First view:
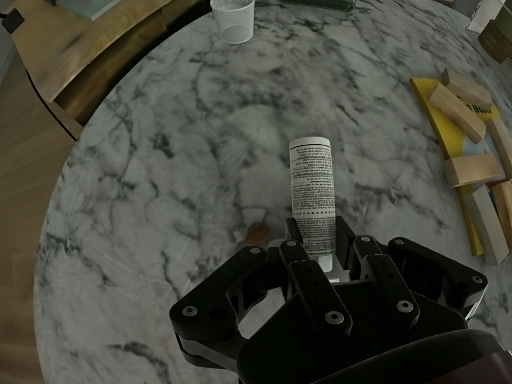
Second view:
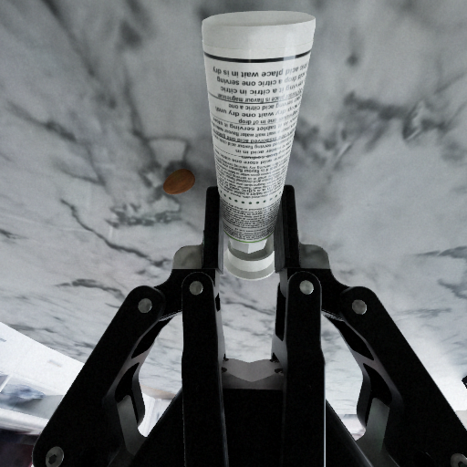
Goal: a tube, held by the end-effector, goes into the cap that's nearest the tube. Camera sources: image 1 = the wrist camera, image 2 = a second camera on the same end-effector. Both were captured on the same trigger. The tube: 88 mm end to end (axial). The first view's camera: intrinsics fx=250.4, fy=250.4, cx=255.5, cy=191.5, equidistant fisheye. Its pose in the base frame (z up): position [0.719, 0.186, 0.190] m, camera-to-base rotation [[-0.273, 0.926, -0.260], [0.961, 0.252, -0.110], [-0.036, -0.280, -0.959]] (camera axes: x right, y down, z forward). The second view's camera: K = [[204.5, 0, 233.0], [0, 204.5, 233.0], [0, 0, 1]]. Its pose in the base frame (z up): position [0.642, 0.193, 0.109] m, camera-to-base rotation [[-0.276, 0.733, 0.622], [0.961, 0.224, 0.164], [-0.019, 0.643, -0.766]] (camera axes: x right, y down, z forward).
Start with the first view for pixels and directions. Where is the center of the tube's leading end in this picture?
(315,269)
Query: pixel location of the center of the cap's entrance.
(318,280)
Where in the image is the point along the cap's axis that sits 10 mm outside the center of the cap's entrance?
(317,266)
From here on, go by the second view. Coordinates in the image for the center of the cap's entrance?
(250,244)
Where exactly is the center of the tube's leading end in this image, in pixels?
(247,236)
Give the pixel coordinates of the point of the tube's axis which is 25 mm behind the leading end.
(249,204)
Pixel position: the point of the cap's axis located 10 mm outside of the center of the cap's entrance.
(251,231)
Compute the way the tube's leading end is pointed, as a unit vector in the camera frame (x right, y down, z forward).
[0.03, 0.63, 0.78]
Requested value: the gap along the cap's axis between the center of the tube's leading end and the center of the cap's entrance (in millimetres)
7.7
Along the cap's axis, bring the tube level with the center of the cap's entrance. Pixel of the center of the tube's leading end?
(247,246)
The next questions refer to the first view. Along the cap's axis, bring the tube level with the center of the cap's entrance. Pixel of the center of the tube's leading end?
(315,280)
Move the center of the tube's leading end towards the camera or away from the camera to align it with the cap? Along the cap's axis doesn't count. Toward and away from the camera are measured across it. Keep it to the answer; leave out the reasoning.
away
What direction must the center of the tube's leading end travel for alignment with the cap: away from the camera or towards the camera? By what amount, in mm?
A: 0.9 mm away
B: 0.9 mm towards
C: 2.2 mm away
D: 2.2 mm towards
C
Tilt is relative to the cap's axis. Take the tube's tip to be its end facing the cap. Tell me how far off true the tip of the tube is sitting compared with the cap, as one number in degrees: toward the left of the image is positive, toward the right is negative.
3°
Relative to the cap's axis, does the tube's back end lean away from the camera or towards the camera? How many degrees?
13° towards
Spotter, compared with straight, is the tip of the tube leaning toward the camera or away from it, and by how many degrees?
Away from the camera, 13°
